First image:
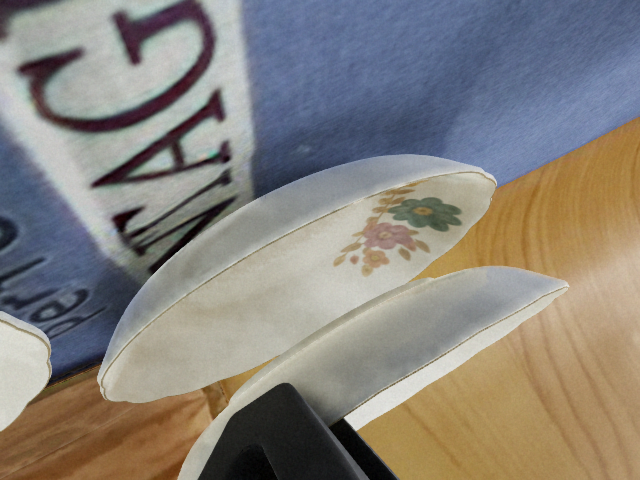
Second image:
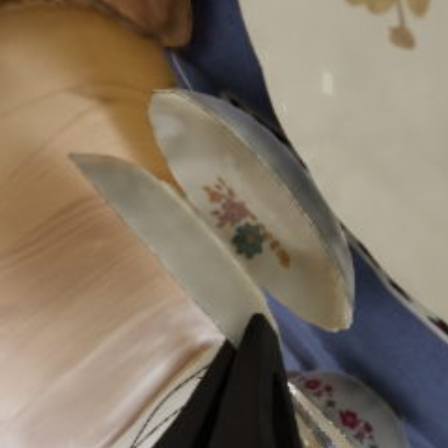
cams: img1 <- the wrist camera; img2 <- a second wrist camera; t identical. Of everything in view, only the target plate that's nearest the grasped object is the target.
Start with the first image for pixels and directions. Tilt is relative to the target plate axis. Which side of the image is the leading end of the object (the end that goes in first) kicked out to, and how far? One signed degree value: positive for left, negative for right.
3°
